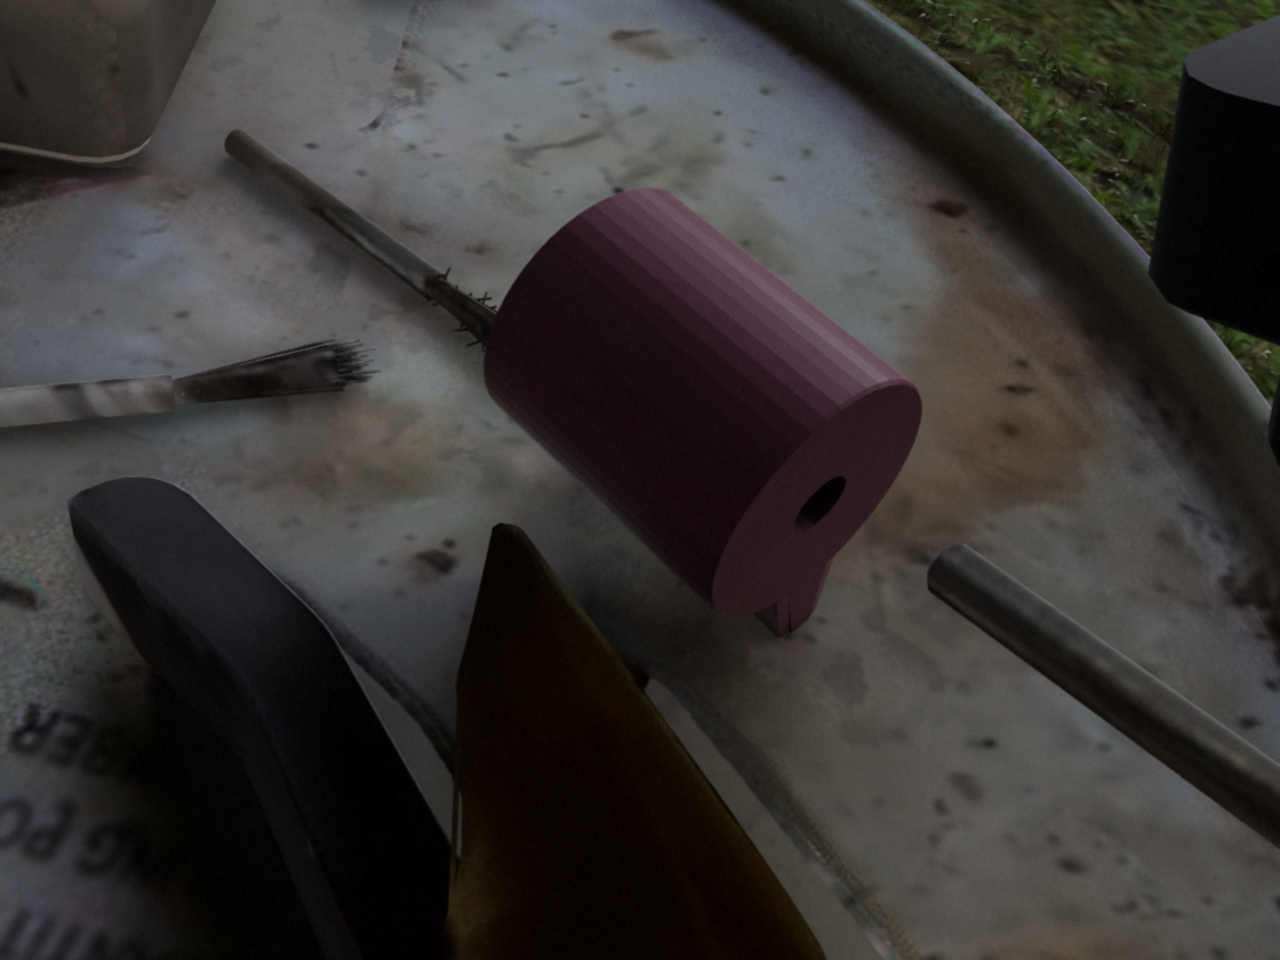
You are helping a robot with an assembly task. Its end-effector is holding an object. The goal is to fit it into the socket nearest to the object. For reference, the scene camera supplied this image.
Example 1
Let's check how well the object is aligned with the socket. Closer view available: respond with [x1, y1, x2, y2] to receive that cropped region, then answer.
[700, 240, 1200, 740]
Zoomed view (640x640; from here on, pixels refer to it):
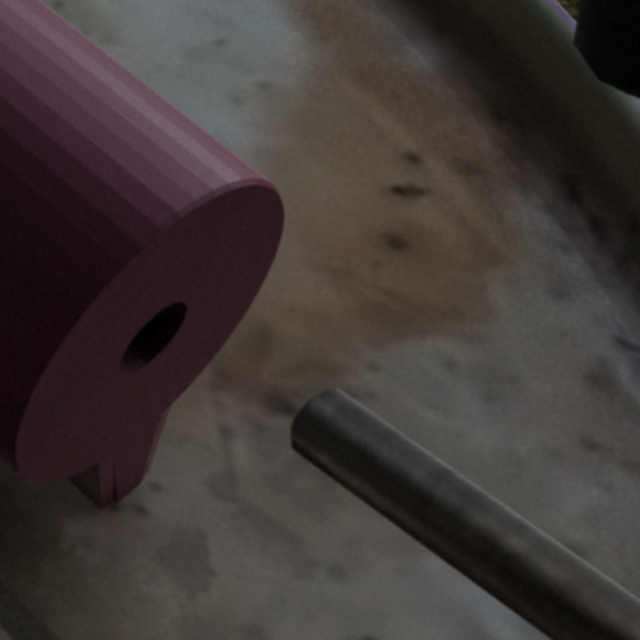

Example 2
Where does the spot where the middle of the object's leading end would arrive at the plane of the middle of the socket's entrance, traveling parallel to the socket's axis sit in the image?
(165, 292)

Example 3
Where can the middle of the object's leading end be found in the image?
(307, 413)

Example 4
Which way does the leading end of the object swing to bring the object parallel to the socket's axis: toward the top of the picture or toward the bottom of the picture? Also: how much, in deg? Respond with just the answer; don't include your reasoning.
up, 3°

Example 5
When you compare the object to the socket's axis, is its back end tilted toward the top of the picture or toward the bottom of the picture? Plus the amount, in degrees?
up, 3°

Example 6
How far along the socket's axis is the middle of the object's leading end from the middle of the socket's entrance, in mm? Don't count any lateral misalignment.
19.5 mm

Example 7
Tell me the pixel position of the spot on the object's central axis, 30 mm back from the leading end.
(554, 601)

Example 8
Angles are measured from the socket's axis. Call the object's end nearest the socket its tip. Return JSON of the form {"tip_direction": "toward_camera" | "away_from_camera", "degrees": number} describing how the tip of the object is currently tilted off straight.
{"tip_direction": "away_from_camera", "degrees": 9}

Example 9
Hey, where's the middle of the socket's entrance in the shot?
(153, 338)

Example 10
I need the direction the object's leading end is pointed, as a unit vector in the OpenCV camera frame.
[-0.63, -0.54, 0.56]

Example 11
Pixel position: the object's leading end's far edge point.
(318, 422)

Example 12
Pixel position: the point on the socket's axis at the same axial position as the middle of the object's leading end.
(290, 456)

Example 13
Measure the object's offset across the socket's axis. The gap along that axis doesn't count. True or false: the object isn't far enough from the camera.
True

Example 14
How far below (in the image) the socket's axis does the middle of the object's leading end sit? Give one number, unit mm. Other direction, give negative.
-4.5

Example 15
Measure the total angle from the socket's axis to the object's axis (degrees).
9°

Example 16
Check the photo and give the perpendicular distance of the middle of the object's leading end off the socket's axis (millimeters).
7.7 mm
